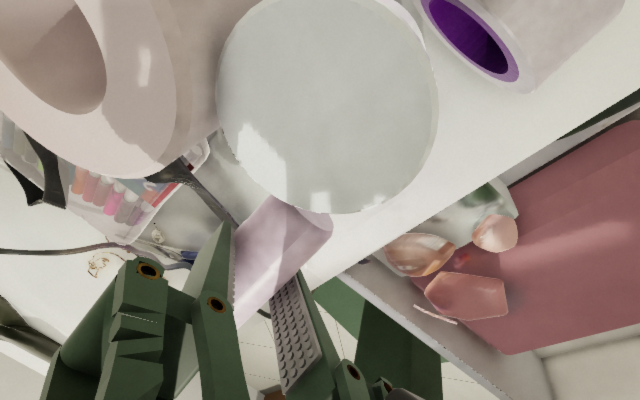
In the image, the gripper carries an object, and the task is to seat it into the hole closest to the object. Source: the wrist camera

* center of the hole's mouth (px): (466,38)
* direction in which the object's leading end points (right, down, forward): [0.67, -0.69, -0.28]
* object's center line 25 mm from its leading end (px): (277,239)
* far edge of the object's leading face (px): (316,199)
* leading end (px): (309,206)
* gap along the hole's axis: 93.7 mm
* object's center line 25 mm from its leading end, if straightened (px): (280,238)

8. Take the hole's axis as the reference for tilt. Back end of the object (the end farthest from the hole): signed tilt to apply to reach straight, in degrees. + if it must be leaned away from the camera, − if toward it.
6°

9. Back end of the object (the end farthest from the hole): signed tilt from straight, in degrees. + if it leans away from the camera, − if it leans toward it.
-6°

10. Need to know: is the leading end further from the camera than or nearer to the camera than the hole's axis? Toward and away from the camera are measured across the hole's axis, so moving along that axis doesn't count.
further
